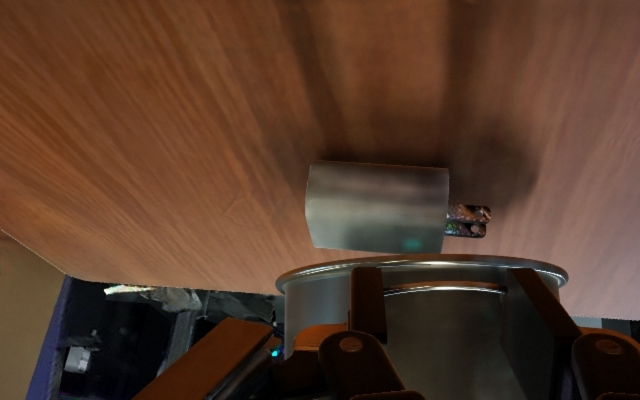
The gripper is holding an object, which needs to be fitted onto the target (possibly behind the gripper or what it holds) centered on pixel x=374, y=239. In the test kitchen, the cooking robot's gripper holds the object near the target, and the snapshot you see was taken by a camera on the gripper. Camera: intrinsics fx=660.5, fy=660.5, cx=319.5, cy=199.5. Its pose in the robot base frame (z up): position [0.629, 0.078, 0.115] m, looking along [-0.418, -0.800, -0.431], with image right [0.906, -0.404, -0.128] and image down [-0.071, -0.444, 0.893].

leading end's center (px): [417, 280]
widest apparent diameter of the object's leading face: 292 px
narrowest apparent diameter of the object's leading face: 46 px
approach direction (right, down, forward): [0.13, -0.89, 0.43]
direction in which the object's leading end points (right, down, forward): [0.00, -0.96, 0.27]
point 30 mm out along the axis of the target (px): [366, 322]
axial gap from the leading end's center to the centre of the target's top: 14 mm
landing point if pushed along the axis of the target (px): [419, 241]

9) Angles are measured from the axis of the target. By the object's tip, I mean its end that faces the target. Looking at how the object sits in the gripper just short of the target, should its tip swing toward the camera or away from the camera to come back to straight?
Its tip should swing 11° away from the camera.

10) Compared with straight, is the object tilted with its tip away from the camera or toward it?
It's tilted with its tip toward the camera.

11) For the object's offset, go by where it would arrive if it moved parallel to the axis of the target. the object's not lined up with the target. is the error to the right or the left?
to the right

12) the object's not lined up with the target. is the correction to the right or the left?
to the left

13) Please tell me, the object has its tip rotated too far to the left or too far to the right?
Too far to the left.

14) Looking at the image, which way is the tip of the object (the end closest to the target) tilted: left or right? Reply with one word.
left

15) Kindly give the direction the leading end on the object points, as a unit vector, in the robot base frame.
[-0.05, 0.21, -0.98]

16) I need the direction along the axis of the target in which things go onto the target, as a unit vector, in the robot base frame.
[0.00, 0.00, -1.00]

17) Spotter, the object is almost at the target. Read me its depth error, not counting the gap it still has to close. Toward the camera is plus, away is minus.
+2 mm

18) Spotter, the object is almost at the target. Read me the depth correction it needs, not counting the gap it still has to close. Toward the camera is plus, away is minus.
-2 mm

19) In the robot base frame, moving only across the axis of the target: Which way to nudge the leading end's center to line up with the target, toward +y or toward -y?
+y
